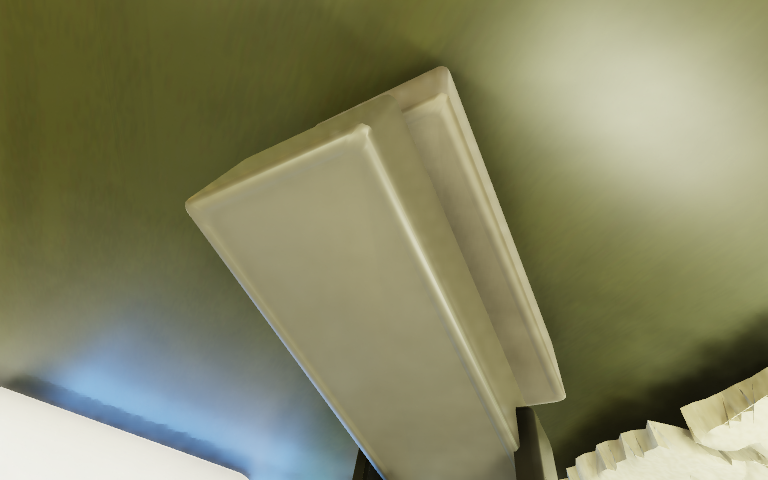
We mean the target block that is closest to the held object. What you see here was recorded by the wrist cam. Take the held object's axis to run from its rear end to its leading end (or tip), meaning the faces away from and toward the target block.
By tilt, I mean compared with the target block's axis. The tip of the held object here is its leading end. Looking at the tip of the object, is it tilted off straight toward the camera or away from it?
Away
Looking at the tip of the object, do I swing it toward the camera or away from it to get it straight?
Toward
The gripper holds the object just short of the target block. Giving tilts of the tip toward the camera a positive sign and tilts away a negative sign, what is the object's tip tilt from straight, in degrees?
-5.6°
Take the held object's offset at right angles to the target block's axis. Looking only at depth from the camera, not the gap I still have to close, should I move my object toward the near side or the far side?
Toward the far side.
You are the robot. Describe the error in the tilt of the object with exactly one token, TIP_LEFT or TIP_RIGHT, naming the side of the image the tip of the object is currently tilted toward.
TIP_RIGHT
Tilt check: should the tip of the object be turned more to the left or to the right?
left
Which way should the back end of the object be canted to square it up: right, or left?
It should be canted right.
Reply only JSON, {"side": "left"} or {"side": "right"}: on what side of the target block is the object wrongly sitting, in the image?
{"side": "left"}
